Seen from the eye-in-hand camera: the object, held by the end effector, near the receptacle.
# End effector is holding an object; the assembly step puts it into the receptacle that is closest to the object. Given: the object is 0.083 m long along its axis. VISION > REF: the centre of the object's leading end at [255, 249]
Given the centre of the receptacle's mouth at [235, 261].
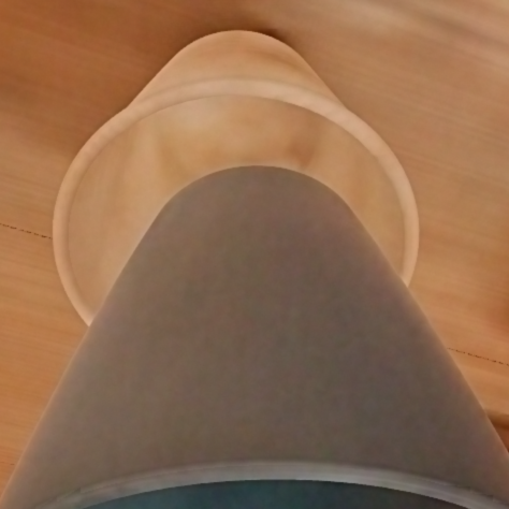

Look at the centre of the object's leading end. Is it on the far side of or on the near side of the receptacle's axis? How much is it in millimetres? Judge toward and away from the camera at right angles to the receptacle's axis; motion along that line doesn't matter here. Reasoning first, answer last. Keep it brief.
Leading end at [255, 249], receptacle at [235, 261]
Gap along the axis ≈ 4.6 mm
Pushed straight in, it lands at [255, 239]
Its miss has a component of 22.2 px to the near side
Scale that way ≈ 3.43 px/mm
Offset = 22.2 / 3.43 = 6.5 mm
Final answer: 6.5 mm to the near side

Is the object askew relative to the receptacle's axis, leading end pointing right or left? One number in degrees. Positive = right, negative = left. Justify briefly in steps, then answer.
Leading end at [255, 249]
50 mm back along its center line: [260, 432]
If it were straight, that would be at [257, 414]
The difference has a component of 3.5 px right
At about 5.8 px/mm, that's 3.5 / 5.8 = 0.6 mm
Its back end leans asin(0.6 / 50) = 1° that way, so its leading end points left
Final answer: -1

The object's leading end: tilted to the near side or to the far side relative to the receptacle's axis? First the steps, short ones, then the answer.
If it were straight, the object would be seen about 34° from end-on
It's seen about 40° from end-on
Its back end leans 40 - 34 = 6° to the far side, so its leading end points to the near side
Final answer: Near side

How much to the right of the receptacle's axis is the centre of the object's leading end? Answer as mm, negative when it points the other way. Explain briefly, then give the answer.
Leading end at [255, 249], receptacle at [235, 261]
Gap along the axis ≈ 4.6 mm
Pushed straight in, it lands at [255, 239]
Its miss has a component of 19.5 px right
Scale that way ≈ 4.14 px/mm
Offset = 19.5 / 4.14 = 4.7 mm
Final answer: 4.7

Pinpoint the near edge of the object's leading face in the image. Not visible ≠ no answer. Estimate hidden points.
[257, 161]

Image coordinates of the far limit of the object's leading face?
[253, 322]

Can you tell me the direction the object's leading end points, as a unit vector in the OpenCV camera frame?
[-0.01, -0.65, 0.76]

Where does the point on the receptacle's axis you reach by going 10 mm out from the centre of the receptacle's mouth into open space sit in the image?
[234, 286]

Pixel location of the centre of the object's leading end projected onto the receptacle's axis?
[235, 272]
